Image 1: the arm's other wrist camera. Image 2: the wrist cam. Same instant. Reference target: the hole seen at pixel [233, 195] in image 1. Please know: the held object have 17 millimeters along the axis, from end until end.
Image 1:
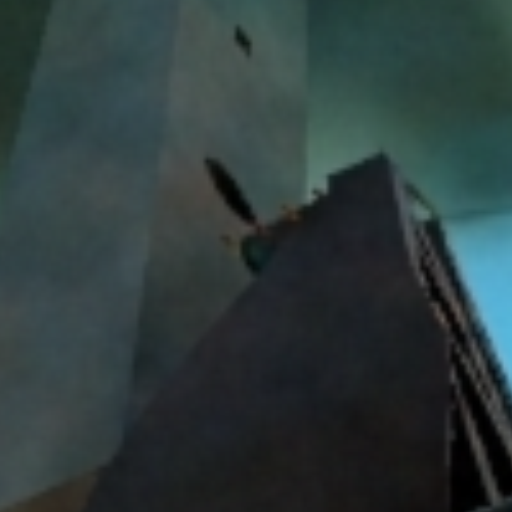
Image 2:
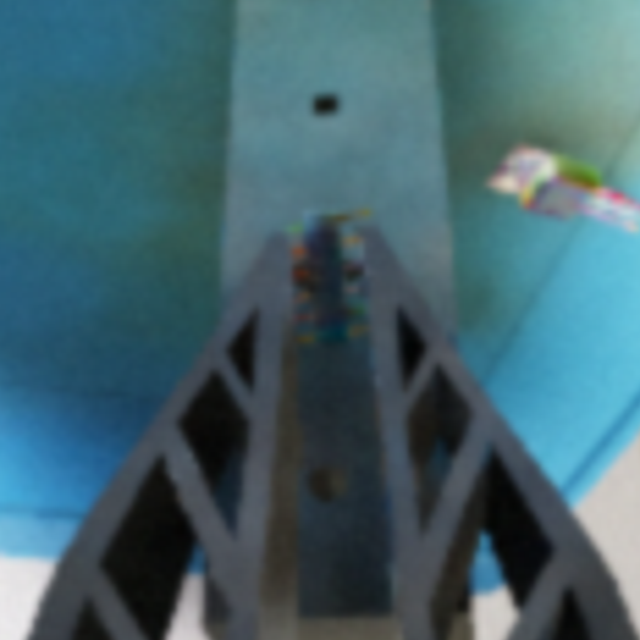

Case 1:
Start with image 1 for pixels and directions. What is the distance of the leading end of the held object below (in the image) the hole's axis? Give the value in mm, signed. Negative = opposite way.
6.3
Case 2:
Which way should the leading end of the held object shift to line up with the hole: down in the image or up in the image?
up
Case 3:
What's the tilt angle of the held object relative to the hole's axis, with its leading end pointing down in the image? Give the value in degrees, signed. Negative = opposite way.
2
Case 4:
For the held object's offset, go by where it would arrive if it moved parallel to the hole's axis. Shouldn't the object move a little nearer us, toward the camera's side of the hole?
No
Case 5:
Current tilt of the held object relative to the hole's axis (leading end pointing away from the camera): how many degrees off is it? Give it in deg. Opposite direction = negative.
-8
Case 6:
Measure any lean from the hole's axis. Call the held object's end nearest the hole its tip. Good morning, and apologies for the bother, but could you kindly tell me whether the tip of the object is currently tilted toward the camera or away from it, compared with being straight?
Toward
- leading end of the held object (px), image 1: (243, 269)
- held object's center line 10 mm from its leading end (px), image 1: (343, 219)
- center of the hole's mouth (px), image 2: (327, 273)
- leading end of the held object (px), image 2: (337, 340)
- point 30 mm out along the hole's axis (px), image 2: (285, 68)
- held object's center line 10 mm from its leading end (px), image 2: (332, 270)
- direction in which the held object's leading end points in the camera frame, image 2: [0.11, 0.65, 0.75]
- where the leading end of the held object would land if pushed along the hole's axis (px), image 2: (338, 344)
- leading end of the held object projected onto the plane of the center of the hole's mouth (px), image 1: (235, 273)
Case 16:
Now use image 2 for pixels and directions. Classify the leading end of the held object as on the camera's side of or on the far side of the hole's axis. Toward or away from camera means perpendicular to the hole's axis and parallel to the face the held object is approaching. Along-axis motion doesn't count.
camera's side
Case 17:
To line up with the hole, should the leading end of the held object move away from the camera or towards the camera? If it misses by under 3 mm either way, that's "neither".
away
